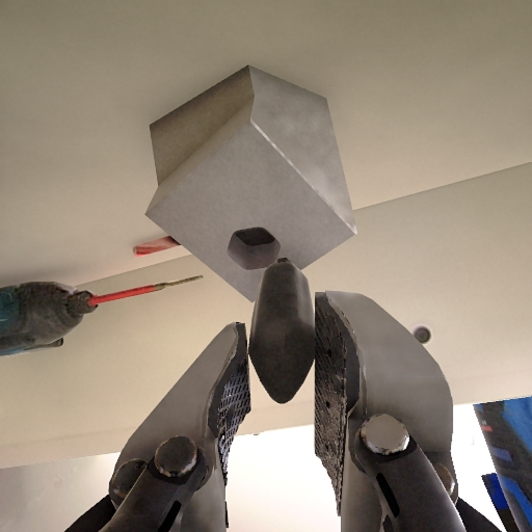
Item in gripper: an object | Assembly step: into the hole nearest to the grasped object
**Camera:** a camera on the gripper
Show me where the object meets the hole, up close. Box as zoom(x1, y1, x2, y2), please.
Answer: zoom(150, 180, 410, 440)
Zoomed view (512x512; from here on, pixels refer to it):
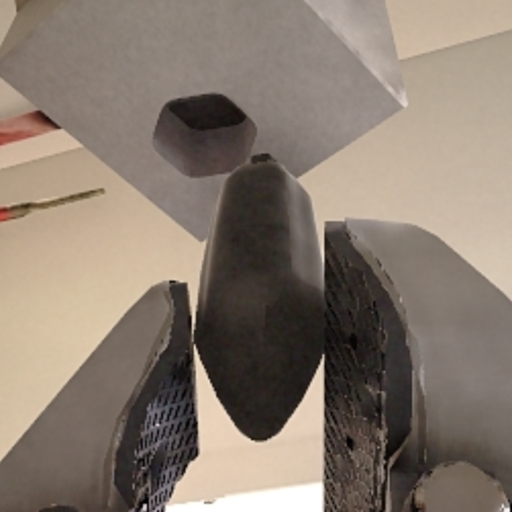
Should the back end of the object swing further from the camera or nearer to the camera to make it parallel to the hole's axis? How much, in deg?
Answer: Further, 1 degree
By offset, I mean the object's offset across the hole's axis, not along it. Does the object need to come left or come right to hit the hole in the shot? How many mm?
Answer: Left, 10.8 mm
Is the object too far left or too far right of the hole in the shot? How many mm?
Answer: Right, 10.8 mm
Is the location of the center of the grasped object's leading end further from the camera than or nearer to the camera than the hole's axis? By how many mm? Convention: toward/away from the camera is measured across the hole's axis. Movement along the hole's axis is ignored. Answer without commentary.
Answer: Further, 2.3 mm
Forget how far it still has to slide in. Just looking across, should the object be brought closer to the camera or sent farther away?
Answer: closer
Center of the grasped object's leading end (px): (262, 165)
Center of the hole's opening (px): (204, 136)
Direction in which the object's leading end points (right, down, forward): [0.04, -0.60, 0.80]
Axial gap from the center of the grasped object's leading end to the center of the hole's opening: 4.3 mm
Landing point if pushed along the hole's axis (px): (262, 151)
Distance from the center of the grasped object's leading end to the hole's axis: 11.1 mm
